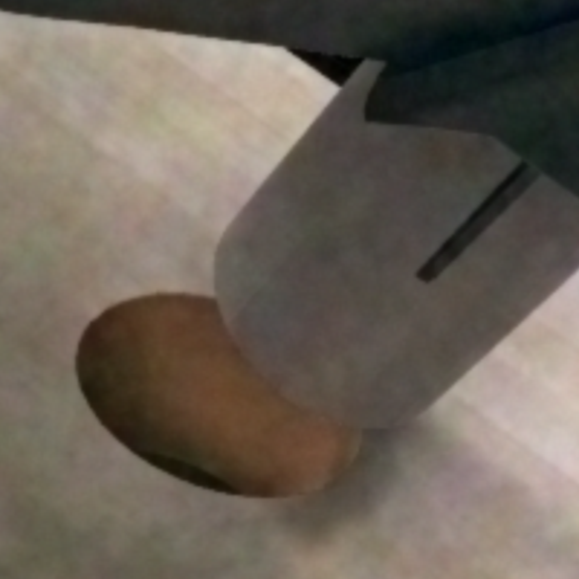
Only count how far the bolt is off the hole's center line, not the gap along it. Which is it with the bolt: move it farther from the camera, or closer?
Move it closer to the camera, 1.2 mm.

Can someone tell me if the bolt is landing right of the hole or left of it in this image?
It's landing right of it.

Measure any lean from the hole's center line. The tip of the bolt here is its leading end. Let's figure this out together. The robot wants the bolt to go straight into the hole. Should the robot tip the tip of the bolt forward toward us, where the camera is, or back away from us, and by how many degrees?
Forward toward us, 8.6 degrees.

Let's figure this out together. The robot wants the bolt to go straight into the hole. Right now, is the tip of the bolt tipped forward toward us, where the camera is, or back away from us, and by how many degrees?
Back away from us, 8.6 degrees.

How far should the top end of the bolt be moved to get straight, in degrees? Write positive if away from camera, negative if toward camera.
+8.6°

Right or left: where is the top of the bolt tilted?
right
